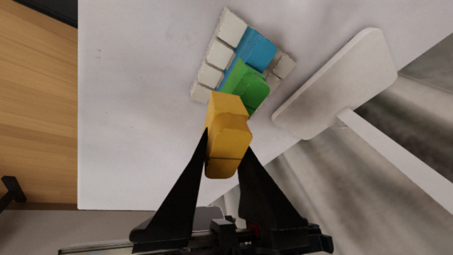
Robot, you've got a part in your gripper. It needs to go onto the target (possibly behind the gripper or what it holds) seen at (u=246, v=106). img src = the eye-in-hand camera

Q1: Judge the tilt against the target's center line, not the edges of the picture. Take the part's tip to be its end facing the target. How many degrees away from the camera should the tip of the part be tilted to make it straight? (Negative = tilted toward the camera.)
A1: -6°
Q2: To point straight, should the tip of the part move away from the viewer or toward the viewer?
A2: toward
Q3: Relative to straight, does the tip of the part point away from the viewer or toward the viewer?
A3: away
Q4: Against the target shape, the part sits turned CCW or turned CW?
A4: CCW
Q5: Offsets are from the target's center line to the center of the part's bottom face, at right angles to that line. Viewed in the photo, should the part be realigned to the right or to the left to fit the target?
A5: Right
